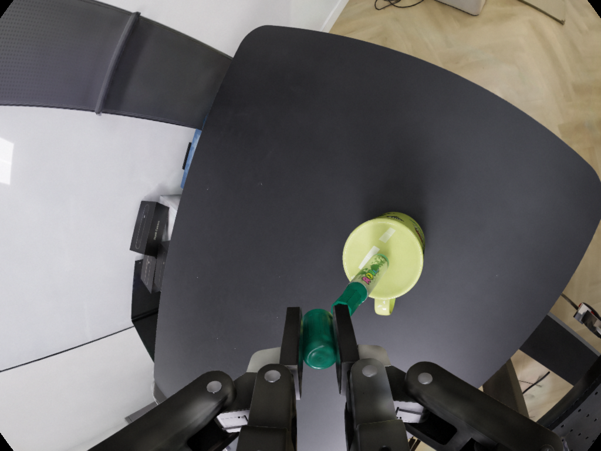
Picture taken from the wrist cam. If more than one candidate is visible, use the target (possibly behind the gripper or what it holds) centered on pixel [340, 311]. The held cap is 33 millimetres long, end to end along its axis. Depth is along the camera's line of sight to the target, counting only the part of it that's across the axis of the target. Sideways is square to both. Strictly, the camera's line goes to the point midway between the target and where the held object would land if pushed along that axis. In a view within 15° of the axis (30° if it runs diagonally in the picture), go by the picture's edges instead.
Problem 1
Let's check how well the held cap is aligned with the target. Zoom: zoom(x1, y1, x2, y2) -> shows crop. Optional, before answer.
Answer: zoom(240, 270, 400, 430)
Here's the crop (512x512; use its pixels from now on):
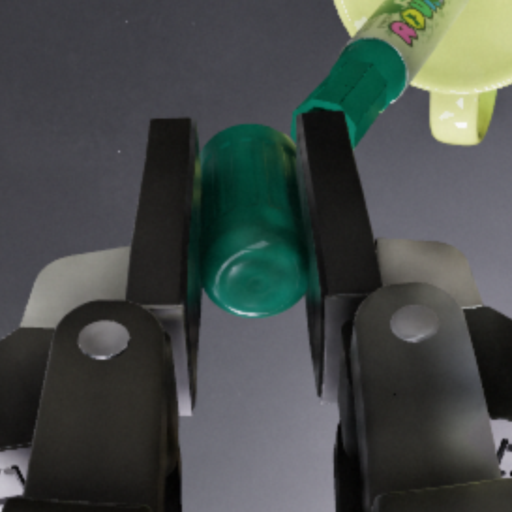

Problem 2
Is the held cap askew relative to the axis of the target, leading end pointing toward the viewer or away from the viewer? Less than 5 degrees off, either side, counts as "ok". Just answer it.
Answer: away

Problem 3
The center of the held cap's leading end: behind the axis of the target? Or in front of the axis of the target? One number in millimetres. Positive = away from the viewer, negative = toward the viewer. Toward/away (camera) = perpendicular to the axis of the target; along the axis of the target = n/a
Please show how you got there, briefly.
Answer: Leading end at (249, 169), target at (322, 131)
Gap along the axis ≈ 18.5 mm
Pushed straight on, it lands at (291, 125)
Its miss has a component of 15.9 px away from the viewer
Scale that way ≈ 4.65 px/mm
Offset = 15.9 / 4.65 = 3.4 mm
So: 3.4

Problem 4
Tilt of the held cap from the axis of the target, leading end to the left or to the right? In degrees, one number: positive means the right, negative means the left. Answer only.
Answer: -20
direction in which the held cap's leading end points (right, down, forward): [0.03, -0.08, 1.00]
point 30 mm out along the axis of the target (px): (253, 210)
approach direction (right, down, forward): [0.48, -0.11, 0.87]
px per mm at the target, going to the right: 5.4
